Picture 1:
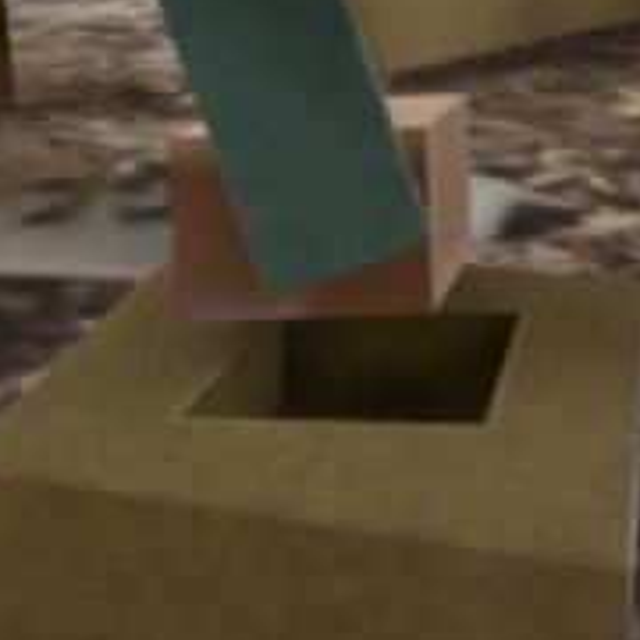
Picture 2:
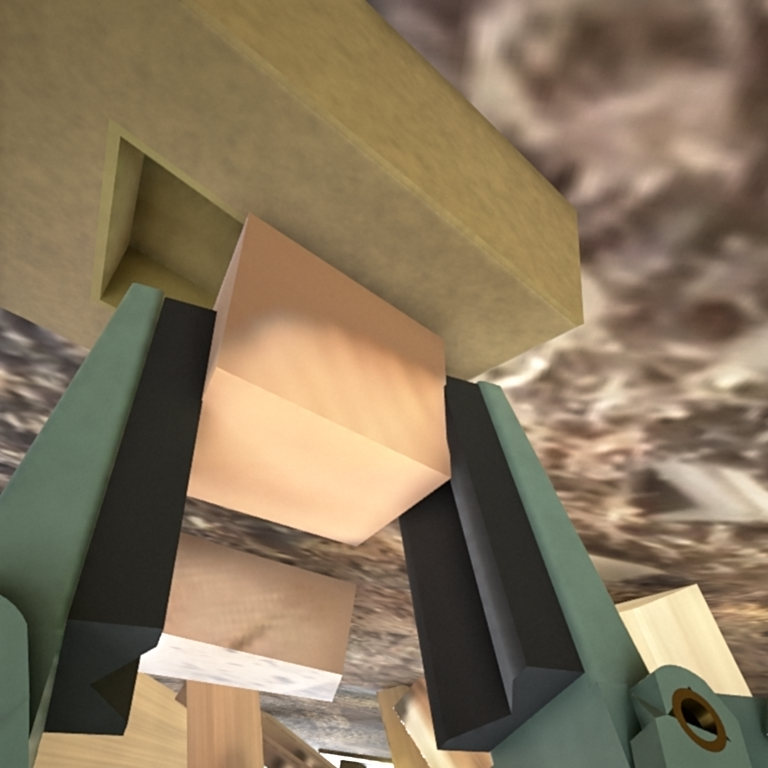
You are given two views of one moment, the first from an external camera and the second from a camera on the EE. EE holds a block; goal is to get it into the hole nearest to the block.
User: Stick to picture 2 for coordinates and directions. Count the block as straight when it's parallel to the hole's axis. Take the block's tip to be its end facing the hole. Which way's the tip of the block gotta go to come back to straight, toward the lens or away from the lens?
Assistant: Toward
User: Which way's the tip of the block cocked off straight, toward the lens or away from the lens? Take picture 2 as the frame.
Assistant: Away
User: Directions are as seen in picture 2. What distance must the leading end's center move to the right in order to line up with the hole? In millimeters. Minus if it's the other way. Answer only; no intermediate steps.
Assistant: -18.1
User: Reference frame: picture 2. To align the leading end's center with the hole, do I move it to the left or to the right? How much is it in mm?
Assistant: left, 18.1 mm
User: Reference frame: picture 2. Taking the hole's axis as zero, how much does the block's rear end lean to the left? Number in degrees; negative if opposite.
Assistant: -6
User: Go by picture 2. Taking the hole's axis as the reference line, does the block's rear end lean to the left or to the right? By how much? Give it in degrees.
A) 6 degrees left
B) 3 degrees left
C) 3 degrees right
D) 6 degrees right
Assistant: D
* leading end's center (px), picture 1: (335, 284)
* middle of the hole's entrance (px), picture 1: (364, 360)
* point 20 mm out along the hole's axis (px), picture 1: (368, 222)
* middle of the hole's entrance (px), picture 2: (220, 296)
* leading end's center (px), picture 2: (317, 342)
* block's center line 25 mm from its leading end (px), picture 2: (304, 473)
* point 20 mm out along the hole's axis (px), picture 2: (184, 391)
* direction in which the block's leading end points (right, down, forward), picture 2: [0.01, -0.82, 0.57]
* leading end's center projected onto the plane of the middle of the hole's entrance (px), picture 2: (322, 322)
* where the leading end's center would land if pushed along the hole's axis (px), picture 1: (334, 313)
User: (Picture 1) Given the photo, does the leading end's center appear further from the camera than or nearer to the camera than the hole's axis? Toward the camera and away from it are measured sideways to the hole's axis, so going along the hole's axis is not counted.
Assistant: further
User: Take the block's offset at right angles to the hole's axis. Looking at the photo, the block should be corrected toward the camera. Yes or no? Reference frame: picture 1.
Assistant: Yes
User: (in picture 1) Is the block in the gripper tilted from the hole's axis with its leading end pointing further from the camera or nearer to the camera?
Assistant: nearer
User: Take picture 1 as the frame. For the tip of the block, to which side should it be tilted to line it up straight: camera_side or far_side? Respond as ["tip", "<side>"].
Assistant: ["tip", "far_side"]
